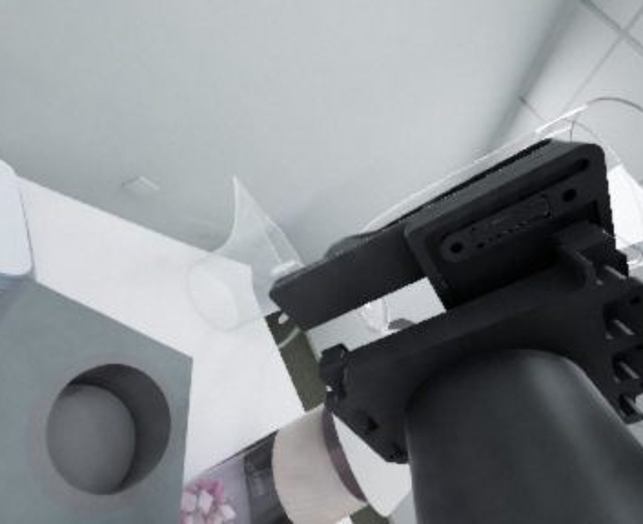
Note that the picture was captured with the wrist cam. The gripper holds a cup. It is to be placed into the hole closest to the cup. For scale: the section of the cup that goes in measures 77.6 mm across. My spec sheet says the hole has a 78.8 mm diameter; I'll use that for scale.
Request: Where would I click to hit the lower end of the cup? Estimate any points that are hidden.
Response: [362, 290]

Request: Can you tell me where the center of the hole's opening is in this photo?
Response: [120, 421]

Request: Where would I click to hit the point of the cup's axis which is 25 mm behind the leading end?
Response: [395, 276]

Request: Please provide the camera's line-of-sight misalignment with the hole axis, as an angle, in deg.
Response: 46

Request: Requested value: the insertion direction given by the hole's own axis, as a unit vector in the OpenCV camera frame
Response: [-0.88, 0.47, -0.06]

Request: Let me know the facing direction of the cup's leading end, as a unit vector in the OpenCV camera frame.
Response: [-0.86, 0.40, 0.30]

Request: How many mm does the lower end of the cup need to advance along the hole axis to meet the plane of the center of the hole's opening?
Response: 177.4 mm

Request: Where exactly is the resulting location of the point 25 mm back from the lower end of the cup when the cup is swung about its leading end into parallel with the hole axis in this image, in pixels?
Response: [394, 273]

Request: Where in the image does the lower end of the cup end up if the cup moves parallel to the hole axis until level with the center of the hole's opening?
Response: [120, 422]

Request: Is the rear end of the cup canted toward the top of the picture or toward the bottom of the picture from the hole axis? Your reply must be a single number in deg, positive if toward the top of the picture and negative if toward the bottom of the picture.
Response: -5

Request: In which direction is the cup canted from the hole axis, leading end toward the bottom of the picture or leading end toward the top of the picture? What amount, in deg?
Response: 5 degrees up

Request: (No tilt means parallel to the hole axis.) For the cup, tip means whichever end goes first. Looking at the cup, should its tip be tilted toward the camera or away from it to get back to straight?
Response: toward

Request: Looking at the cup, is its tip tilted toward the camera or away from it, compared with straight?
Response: away

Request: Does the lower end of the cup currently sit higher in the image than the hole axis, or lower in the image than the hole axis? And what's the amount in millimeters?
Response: 0.5 mm lower
